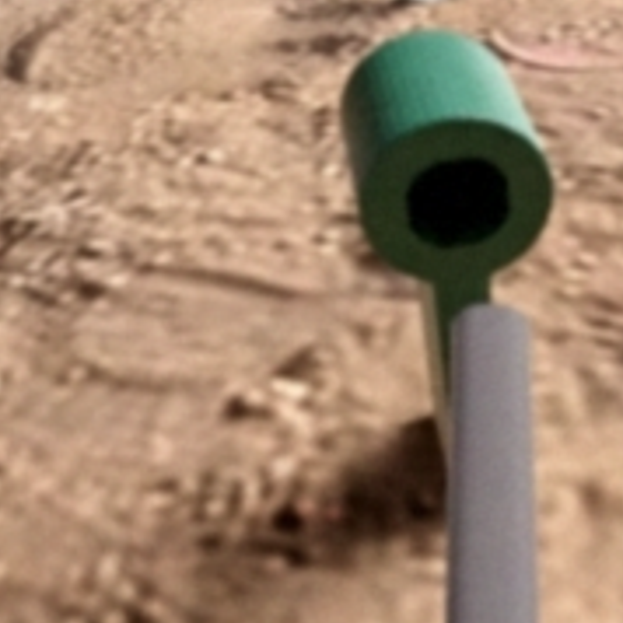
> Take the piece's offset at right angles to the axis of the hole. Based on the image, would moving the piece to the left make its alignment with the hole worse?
Yes
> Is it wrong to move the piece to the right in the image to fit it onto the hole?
No
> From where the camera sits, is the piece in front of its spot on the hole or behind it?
in front
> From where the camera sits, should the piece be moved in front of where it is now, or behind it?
behind
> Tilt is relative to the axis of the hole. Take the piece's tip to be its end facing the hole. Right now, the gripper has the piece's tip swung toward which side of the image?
Right
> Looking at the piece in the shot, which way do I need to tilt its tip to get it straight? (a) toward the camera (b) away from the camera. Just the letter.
b
